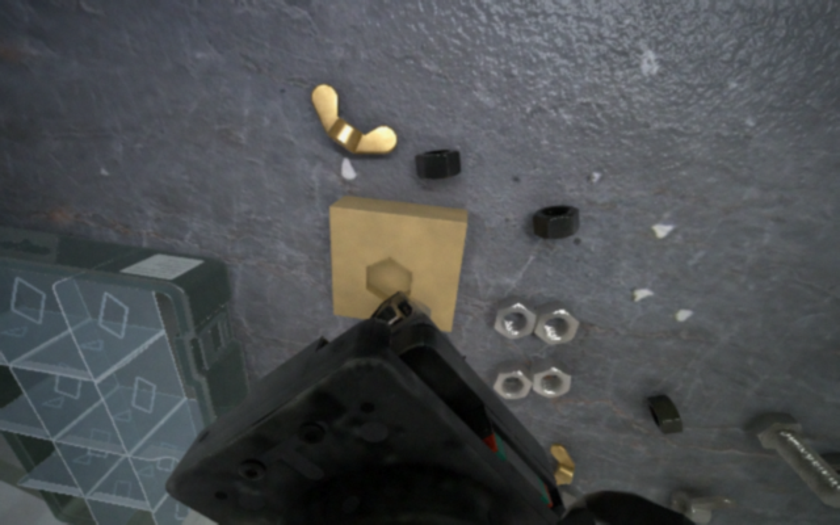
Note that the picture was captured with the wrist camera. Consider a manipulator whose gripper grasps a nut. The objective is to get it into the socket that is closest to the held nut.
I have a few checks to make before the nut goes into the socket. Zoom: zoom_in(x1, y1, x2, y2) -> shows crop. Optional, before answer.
zoom_in(330, 210, 500, 380)
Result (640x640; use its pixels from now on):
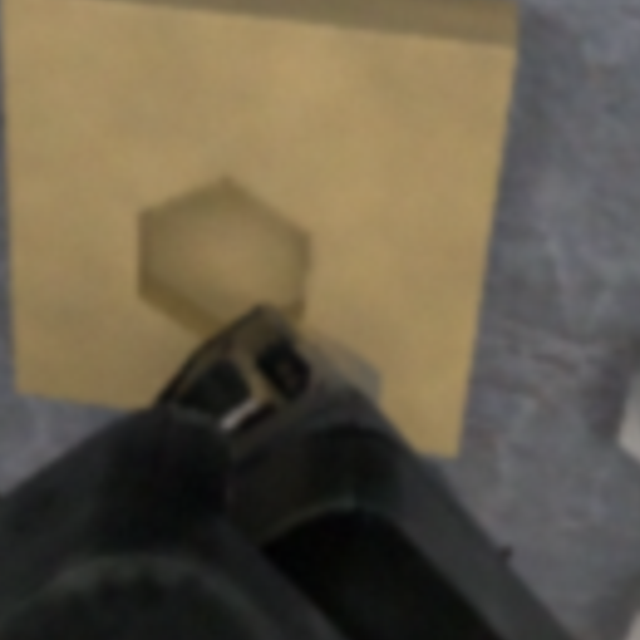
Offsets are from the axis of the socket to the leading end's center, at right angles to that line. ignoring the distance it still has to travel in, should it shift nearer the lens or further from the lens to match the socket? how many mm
nearer the lens, 5.2 mm
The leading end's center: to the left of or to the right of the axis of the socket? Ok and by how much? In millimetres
right, 17.5 mm
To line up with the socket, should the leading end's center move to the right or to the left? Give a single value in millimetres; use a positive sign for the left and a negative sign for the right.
+17.5
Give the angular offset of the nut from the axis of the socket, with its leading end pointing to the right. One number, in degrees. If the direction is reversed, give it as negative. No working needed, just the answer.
+0.1
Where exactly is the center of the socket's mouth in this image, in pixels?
(221, 266)
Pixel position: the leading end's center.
(300, 390)
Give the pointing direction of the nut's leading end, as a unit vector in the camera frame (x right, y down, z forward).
[0.18, -0.53, 0.83]
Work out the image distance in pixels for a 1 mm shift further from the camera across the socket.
5.6
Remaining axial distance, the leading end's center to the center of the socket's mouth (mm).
16.3 mm
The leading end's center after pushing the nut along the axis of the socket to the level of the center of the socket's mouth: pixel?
(317, 332)
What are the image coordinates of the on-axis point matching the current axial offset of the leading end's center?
(196, 320)
